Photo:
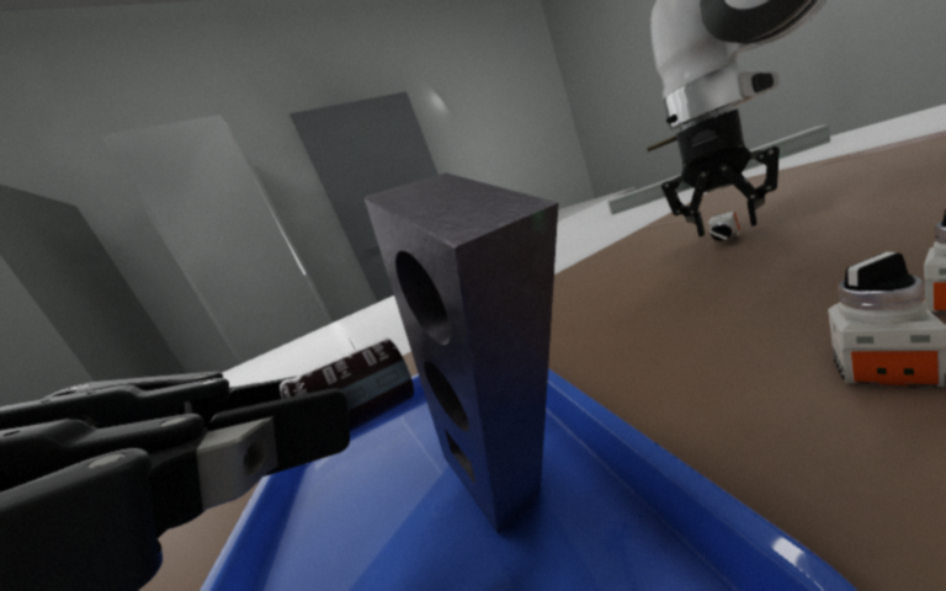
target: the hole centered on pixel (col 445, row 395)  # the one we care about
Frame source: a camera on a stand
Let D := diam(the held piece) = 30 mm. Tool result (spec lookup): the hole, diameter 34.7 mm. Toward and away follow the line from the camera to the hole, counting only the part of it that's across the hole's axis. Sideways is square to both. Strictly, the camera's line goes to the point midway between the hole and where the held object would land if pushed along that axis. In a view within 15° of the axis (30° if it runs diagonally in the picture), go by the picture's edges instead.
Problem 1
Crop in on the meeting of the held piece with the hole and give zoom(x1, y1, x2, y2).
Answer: zoom(270, 260, 540, 530)
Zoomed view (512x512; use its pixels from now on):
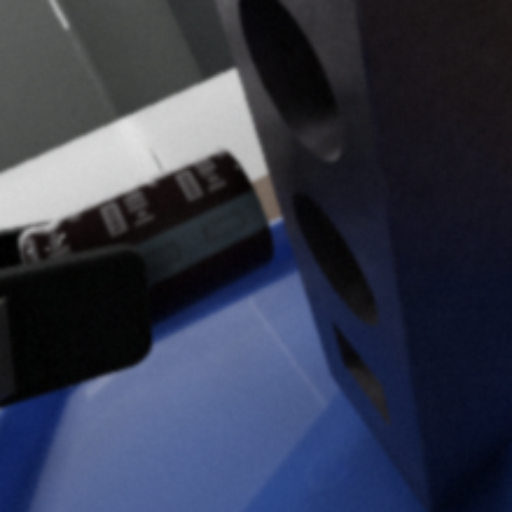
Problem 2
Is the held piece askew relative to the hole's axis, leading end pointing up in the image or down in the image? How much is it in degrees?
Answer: down, 4°
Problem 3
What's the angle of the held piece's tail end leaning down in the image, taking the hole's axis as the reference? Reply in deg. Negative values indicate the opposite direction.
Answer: -4
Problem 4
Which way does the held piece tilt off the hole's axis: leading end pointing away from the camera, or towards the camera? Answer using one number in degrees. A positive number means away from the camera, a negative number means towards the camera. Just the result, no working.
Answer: 3
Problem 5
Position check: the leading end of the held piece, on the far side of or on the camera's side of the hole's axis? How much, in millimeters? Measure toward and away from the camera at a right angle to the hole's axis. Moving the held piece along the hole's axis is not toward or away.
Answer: Can't tell exactly from this view: somewhere between 4.0 mm to the far side and 14.0 mm to the far side. A closer look or another angle would help.
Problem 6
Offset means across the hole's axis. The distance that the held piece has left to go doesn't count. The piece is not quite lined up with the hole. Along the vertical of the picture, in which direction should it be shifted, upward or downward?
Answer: Downward
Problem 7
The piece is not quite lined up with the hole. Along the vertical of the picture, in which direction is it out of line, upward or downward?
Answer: Upward
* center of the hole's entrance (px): [332, 258]
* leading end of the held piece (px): [247, 203]
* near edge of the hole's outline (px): [352, 252]
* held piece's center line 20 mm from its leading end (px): [163, 244]
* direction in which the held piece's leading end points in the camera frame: [0.81, -0.34, 0.48]
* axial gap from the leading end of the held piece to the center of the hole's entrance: 9.7 mm
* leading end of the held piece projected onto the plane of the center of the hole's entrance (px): [282, 183]
